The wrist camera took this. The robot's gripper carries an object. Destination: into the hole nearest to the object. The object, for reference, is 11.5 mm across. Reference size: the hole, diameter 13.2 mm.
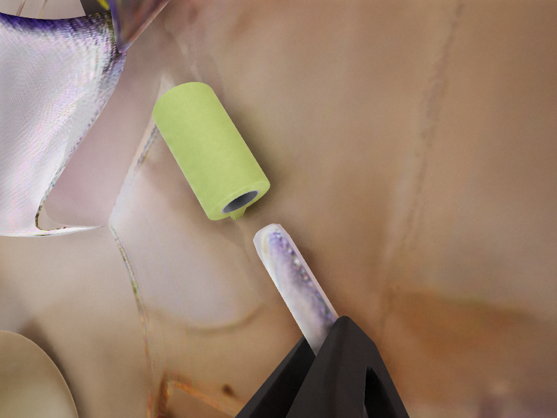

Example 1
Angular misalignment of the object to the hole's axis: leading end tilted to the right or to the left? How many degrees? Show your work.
Leading end at [264, 229]
30 mm back along its center line: [314, 314]
If it were straight, that would be at [314, 313]
The difference has a component of 0.6 px to the left
At about 3.33 px/mm, that's 0.6 / 3.33 = 0.2 mm
Its back end leans asin(0.2 / 30) = 0° that way
Answer: 0 deg
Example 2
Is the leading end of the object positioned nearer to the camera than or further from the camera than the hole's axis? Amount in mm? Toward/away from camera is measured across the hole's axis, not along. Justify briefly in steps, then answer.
Leading end at [264, 229], hole at [240, 201]
Gap along the axis ≈ 12.6 mm
Pushed straight in, it lands at [245, 196]
Its miss has a component of 2.2 px nearer to the camera
Scale that way ≈ 0.77 px/mm
Offset = 2.2 / 0.77 = 2.9 mm
Answer: nearer, 2.9 mm
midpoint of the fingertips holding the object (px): [338, 338]
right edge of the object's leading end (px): [278, 221]
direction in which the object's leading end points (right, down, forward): [-0.51, -0.83, 0.24]
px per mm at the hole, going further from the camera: 0.8
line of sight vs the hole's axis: 75 deg
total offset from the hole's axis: 3.7 mm
